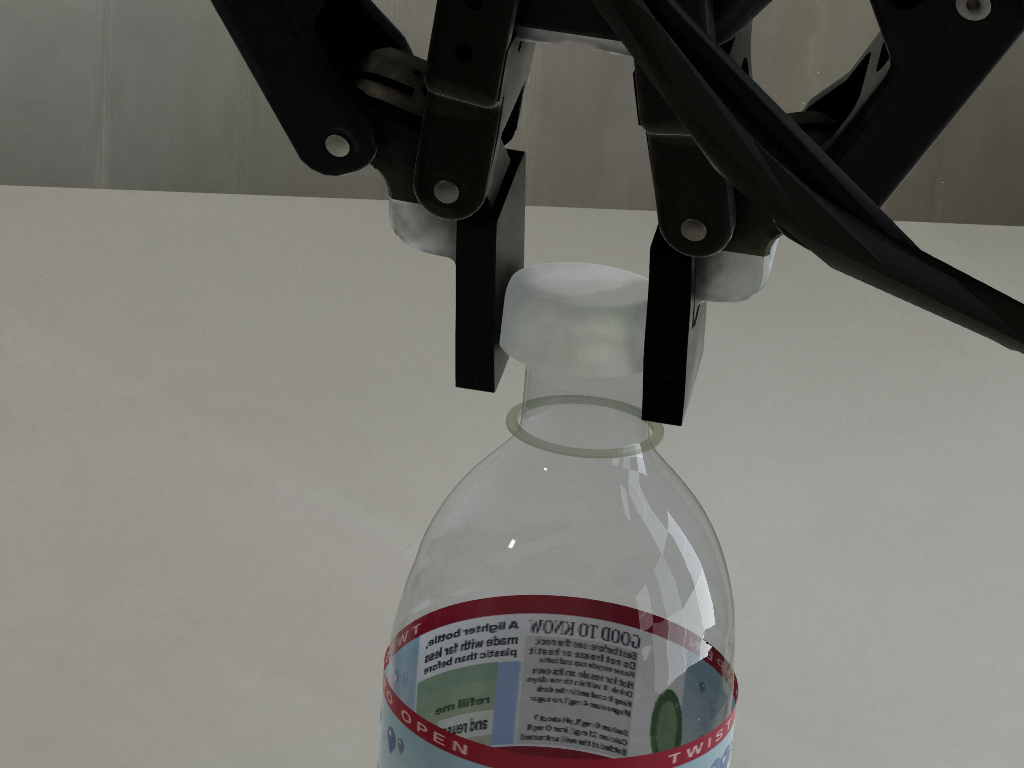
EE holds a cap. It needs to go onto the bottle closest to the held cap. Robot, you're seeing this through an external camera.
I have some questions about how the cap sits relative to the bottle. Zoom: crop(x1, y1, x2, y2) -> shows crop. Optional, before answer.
crop(380, 200, 670, 490)
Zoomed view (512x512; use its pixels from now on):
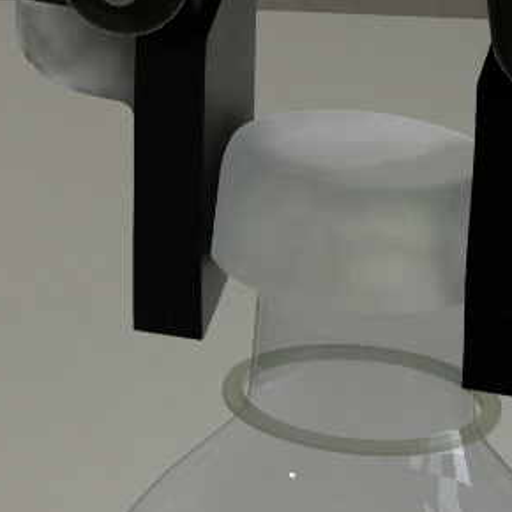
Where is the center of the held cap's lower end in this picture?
[352, 262]
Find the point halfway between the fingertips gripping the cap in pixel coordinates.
[353, 309]
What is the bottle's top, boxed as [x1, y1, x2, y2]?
[258, 259, 482, 342]
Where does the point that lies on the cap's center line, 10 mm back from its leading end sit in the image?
[362, 166]
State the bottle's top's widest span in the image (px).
225
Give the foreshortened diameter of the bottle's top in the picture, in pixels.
79
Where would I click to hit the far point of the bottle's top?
[373, 260]
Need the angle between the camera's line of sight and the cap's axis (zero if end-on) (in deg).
70
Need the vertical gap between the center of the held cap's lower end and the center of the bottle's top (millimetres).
4.6
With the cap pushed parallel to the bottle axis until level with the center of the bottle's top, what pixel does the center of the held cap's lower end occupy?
[348, 306]
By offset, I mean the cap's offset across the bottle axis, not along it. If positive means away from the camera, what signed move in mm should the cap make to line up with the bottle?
+2.4 mm
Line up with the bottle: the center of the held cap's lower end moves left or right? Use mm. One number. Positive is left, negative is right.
-2.1
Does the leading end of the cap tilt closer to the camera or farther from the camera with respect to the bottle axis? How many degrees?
1 degree closer
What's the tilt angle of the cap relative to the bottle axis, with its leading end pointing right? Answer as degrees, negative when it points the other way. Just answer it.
-1
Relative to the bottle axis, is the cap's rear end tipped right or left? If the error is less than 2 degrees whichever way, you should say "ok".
ok
